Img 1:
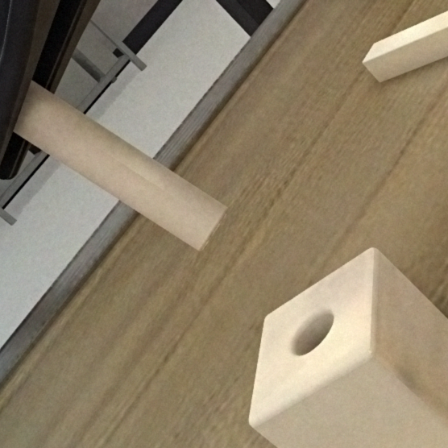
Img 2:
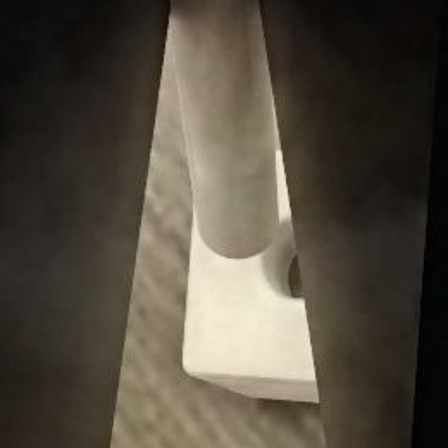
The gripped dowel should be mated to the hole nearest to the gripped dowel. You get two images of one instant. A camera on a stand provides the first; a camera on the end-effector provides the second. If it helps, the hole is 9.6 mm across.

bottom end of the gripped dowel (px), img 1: (215, 230)
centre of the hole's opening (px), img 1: (310, 330)
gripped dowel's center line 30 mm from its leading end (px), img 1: (64, 132)
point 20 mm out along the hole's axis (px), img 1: (234, 262)
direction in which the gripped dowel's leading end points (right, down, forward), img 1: [0.83, 0.55, 0.09]
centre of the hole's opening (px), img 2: (296, 256)
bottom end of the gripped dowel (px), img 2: (238, 222)
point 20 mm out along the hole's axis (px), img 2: (252, 219)
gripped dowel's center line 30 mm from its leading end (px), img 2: (219, 38)
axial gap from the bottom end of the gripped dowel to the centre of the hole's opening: 26.8 mm
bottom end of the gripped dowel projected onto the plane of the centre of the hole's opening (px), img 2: (299, 272)
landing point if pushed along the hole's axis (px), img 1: (318, 324)

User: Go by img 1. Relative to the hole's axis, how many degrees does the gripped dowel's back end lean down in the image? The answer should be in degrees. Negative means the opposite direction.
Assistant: +9

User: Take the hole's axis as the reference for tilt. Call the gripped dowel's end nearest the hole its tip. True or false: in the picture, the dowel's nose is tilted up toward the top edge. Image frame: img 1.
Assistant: True

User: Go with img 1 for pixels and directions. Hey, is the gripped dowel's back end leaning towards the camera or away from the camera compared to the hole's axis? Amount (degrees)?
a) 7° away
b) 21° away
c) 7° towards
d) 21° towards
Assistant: b

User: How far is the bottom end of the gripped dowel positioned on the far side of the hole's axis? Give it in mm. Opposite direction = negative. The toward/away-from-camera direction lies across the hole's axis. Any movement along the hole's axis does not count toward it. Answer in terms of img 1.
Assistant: -0.6

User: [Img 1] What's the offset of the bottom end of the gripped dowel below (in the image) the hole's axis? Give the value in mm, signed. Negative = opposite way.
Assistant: -1.9

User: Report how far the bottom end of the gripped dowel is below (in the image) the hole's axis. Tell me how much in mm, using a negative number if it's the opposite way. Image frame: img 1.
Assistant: -1.9

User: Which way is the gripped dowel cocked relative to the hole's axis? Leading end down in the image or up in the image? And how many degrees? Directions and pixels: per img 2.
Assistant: down, 18°

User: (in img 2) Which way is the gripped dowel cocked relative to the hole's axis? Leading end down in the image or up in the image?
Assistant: down
